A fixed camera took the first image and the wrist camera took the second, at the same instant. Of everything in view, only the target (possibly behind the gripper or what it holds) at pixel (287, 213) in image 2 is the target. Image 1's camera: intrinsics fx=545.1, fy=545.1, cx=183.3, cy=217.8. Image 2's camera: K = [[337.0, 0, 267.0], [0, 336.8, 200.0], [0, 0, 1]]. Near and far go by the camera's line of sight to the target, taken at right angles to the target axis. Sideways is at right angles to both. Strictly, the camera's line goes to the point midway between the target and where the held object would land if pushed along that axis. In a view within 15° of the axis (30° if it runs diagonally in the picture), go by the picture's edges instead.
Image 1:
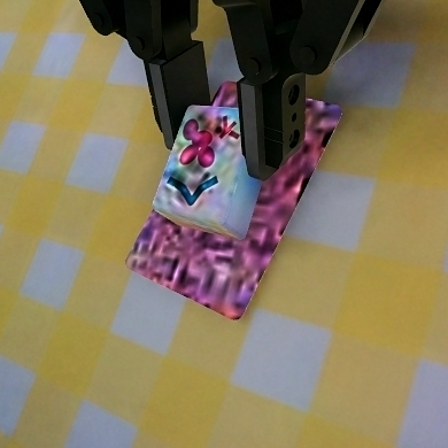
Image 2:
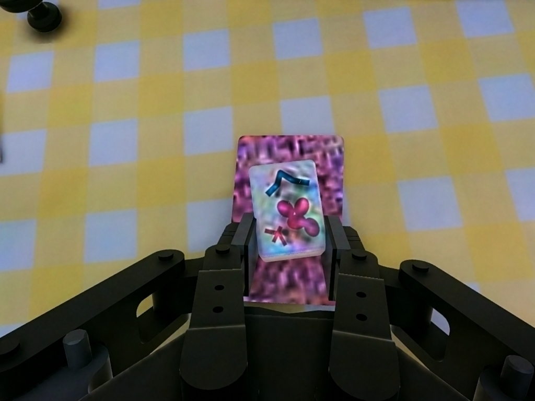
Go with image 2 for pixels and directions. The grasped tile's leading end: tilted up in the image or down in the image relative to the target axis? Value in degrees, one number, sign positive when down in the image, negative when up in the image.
0

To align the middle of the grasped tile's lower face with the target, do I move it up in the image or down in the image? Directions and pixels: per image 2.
Up

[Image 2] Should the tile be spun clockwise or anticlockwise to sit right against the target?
clockwise

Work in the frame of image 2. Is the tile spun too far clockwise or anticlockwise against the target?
anticlockwise

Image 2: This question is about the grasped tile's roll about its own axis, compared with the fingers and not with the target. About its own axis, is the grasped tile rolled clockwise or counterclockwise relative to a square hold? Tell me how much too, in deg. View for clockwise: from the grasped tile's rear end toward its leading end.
Counterclockwise, 9 degrees
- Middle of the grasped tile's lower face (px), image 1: (227, 181)
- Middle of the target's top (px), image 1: (227, 190)
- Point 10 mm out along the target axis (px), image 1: (217, 180)
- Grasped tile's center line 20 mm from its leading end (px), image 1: (203, 159)
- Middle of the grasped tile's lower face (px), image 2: (286, 216)
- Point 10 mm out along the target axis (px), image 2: (287, 208)
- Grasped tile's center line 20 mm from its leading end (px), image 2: (286, 206)
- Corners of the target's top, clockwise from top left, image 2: (238, 132), (344, 135), (344, 307), (224, 300)
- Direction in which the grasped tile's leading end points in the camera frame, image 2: [0.06, 0.27, 0.96]
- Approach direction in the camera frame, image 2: [0.06, 0.26, 0.96]
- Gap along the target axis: 3.5 mm
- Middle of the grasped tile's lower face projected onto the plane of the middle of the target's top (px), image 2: (287, 218)
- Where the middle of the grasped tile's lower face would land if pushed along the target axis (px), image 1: (230, 184)
